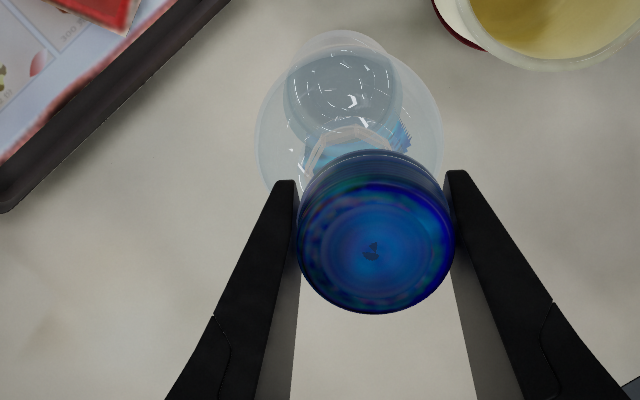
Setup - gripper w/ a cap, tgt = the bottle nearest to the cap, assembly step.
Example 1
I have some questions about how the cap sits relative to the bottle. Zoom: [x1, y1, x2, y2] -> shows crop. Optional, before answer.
[270, 100, 520, 350]
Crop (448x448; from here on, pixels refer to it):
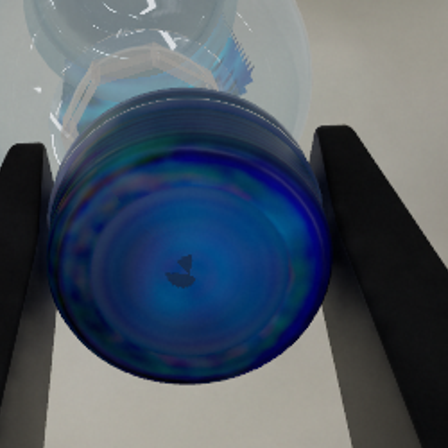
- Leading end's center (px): (182, 208)
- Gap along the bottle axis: 34 mm
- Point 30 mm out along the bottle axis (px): (157, 215)

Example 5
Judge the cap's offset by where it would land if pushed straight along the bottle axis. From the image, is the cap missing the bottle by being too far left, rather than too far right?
No
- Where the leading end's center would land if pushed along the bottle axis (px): (166, 127)
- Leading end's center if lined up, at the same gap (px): (158, 228)

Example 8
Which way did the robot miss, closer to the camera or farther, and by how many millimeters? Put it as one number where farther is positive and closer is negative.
-2 mm
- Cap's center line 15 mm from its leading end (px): (188, 271)
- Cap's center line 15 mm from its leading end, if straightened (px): (192, 259)
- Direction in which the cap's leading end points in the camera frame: [0.04, -0.44, 0.90]

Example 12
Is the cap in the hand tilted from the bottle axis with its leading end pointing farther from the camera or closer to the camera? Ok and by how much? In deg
Closer, 6 degrees

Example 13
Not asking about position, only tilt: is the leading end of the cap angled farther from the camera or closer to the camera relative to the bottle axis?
Closer
